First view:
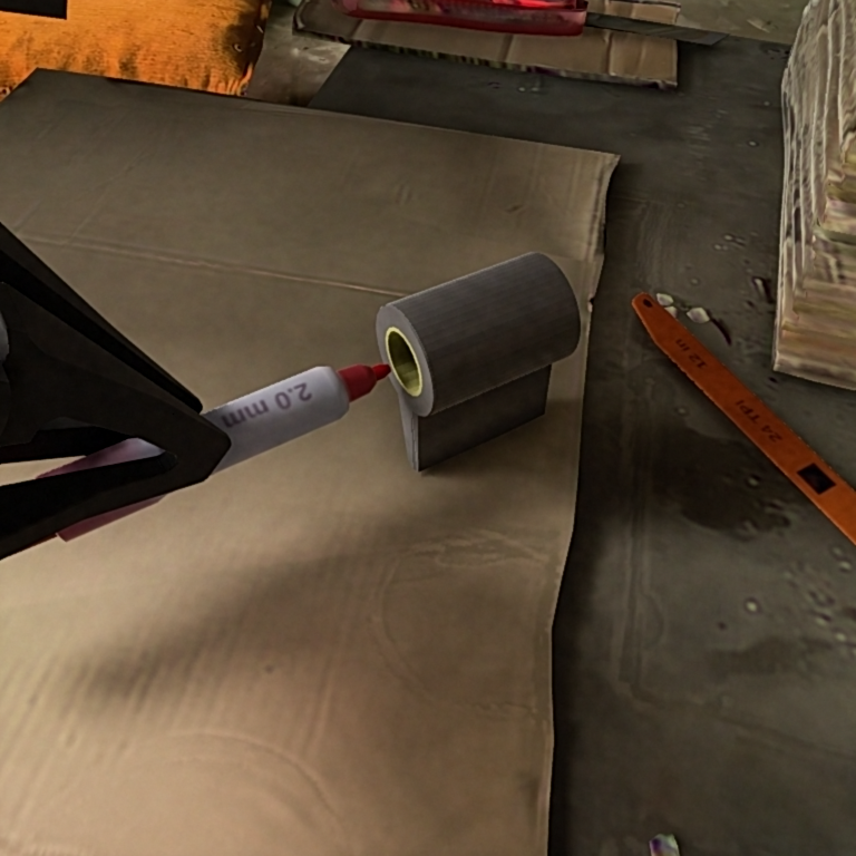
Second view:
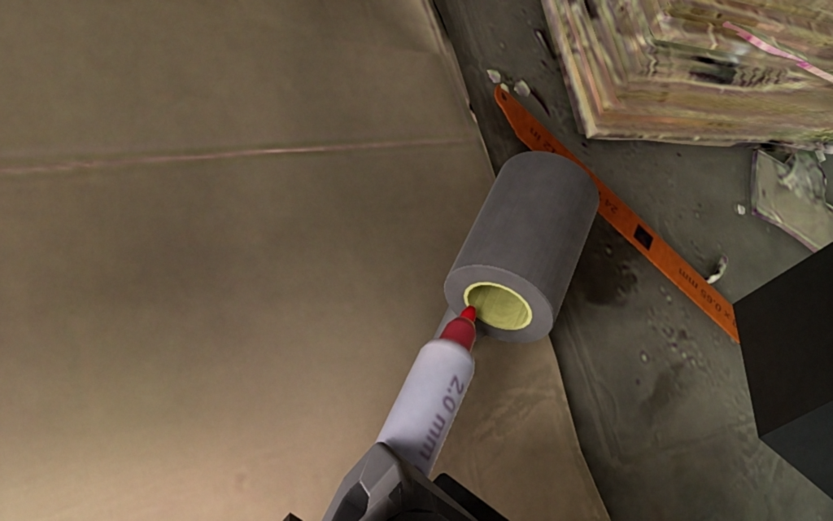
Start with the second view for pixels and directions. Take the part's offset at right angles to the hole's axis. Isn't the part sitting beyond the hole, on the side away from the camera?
Yes

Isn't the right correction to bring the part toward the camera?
Yes

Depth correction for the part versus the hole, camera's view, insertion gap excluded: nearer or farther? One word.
nearer

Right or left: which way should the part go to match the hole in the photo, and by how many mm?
Right, 6.5 mm
